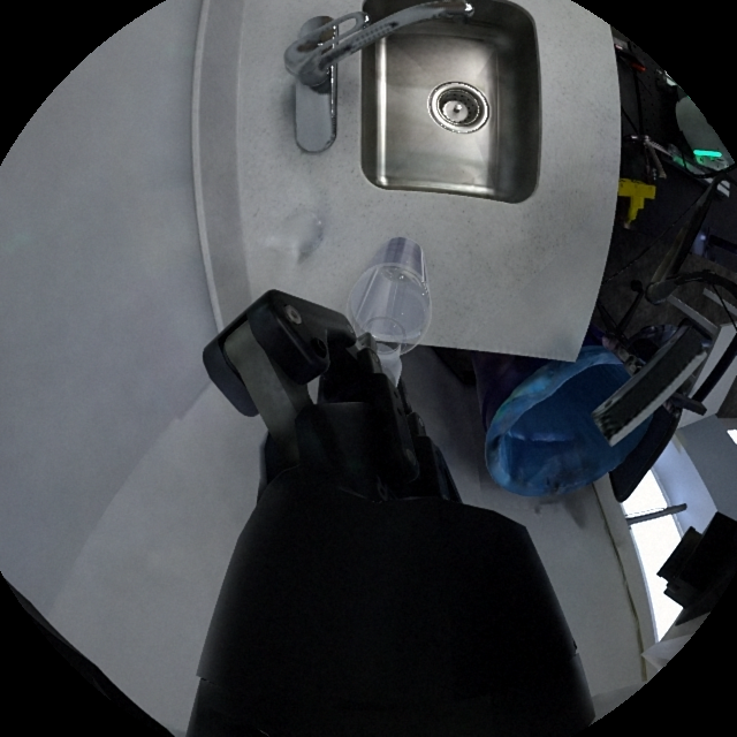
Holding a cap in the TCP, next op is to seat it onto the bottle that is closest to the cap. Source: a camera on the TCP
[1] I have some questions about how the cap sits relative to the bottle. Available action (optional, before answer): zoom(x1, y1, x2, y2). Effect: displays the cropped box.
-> zoom(310, 290, 440, 420)
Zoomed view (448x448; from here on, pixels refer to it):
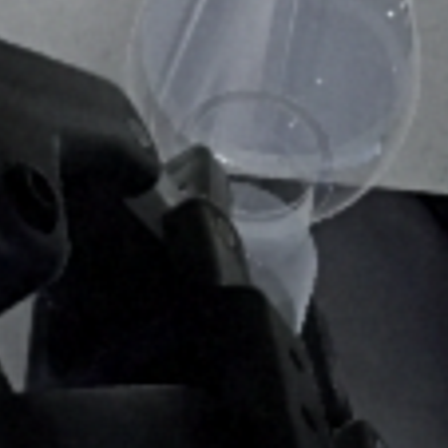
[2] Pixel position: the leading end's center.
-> [232, 255]
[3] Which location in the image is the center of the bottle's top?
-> [251, 168]
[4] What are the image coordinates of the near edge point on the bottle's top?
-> [268, 93]
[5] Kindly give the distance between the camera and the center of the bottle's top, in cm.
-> 19.9 cm
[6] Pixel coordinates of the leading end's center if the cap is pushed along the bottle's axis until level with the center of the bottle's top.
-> [252, 168]
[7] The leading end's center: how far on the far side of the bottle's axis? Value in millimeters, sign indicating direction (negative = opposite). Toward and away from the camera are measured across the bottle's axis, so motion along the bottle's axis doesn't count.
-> 0.0
